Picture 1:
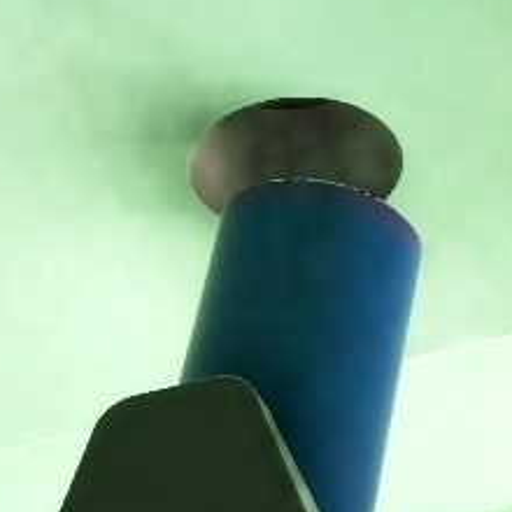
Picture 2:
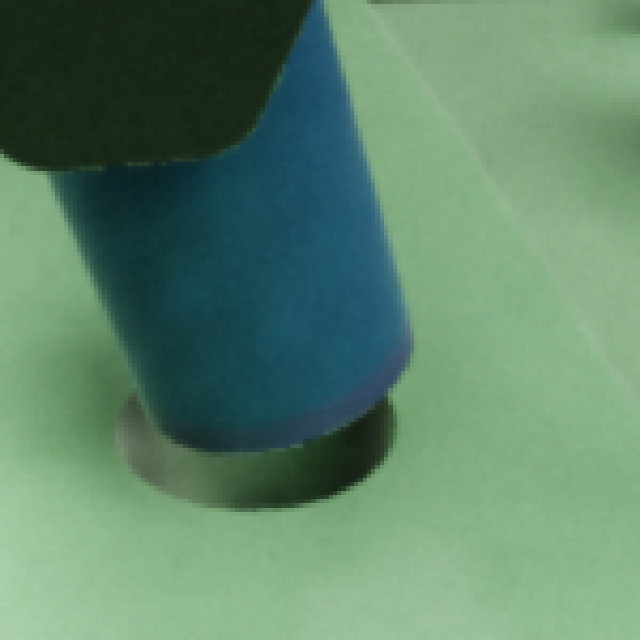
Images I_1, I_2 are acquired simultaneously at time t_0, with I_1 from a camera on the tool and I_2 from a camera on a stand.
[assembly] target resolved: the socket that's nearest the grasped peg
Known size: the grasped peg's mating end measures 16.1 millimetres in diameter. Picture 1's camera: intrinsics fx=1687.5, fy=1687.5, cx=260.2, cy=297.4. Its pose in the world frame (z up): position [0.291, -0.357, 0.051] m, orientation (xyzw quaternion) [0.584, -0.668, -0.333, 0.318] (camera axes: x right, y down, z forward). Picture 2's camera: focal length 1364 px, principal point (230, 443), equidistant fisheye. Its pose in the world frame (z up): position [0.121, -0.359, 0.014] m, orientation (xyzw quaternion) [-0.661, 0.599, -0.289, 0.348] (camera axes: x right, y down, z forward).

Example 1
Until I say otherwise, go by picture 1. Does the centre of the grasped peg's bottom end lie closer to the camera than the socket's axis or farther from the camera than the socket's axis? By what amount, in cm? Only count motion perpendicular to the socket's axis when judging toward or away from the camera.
0.2 cm farther
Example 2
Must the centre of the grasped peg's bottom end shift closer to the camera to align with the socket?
Yes
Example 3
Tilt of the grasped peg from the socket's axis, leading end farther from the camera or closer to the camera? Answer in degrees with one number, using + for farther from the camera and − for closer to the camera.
-4
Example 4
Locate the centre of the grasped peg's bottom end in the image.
(322, 234)
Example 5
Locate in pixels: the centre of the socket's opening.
(295, 169)
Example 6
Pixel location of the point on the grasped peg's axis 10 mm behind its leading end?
(298, 344)
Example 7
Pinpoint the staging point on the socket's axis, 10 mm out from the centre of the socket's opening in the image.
(301, 271)
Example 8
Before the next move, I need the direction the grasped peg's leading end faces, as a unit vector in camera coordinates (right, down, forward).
[0.20, -0.85, 0.49]
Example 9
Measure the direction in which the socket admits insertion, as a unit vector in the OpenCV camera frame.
[-0.04, -0.82, 0.58]
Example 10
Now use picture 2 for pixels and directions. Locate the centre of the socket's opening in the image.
(256, 420)
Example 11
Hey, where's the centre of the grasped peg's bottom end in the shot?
(278, 368)
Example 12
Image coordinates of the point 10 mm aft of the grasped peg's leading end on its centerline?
(230, 221)
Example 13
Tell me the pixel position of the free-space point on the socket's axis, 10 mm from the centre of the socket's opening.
(251, 276)
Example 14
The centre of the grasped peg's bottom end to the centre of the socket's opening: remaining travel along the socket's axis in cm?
0.5 cm
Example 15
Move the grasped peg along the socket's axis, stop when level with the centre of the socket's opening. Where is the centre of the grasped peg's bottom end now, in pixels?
(280, 441)
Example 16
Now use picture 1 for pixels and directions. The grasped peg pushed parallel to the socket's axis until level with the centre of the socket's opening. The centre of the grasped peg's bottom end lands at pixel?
(318, 183)
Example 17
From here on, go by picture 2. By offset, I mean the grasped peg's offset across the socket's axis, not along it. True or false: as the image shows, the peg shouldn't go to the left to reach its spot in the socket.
False
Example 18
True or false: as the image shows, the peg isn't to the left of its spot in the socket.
True
